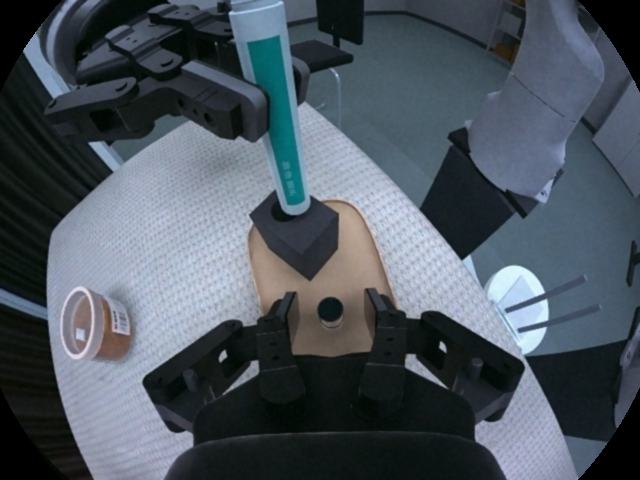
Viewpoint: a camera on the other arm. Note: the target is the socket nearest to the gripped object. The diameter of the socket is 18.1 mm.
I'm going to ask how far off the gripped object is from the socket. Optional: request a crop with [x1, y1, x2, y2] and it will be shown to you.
[230, 100, 360, 230]
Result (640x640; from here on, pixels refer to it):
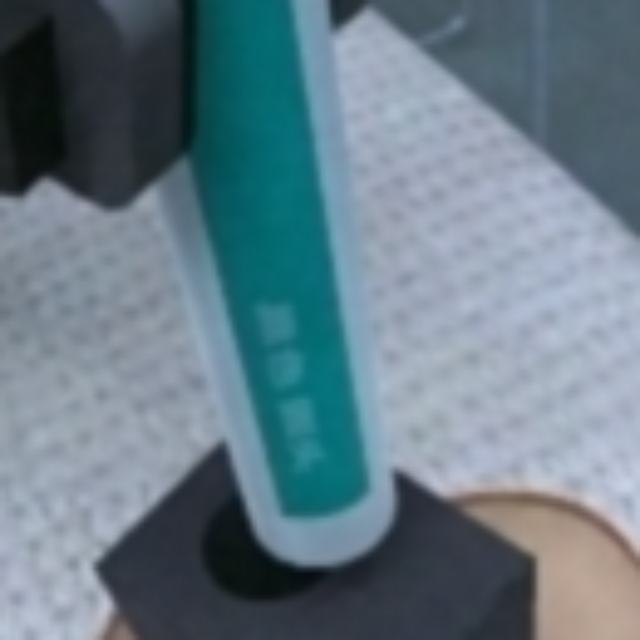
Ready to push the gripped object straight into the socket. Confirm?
No. Shift the gripped object 7.1 mm left and 6.3 mm away from the camera. Then push it straight in.
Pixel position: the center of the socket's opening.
[271, 539]
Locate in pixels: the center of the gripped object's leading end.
[323, 507]
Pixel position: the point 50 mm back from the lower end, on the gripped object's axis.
[249, 166]
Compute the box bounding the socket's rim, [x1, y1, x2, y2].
[201, 481, 342, 601]
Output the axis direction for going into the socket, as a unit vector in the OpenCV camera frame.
[0.06, 0.43, 0.90]
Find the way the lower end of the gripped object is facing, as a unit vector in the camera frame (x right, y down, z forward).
[0.04, 0.44, 0.90]
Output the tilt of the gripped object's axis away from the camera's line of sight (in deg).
36°
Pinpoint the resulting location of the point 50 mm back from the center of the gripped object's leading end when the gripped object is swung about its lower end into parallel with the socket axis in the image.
[239, 168]
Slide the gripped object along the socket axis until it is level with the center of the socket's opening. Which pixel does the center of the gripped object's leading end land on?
[337, 563]
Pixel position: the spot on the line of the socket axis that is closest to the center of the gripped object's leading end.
[252, 483]
